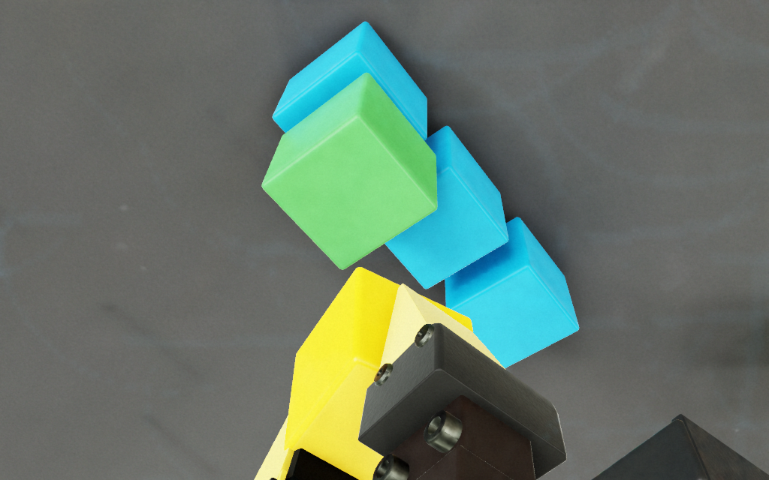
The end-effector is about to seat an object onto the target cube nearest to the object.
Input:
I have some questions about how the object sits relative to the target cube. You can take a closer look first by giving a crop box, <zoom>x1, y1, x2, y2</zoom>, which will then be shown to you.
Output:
<zoom>180, 100, 560, 480</zoom>
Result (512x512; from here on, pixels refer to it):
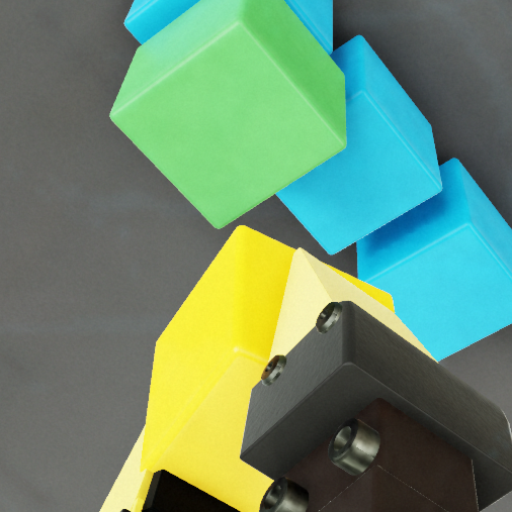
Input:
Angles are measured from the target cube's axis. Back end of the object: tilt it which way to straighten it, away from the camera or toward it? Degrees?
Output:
Toward the camera, 2.0°
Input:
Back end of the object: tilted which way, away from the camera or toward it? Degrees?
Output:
Away from the camera, 2.0°
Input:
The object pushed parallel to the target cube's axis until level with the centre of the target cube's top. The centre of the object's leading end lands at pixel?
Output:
(283, 176)
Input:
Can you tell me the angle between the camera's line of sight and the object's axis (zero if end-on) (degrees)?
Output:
40.8°
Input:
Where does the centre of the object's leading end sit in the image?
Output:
(272, 317)
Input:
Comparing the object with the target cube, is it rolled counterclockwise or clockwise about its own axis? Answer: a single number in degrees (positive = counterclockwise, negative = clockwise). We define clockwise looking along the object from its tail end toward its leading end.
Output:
21.7
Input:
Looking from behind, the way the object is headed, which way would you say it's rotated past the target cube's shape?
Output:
Counterclockwise.
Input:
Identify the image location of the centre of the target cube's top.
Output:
(346, 178)
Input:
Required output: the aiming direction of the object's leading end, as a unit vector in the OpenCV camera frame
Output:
[-0.01, -0.55, 0.84]
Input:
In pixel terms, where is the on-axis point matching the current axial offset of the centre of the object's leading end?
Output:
(350, 320)
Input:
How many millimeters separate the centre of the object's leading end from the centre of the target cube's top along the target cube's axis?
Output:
48 mm
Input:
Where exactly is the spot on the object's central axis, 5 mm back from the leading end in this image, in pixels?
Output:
(272, 337)
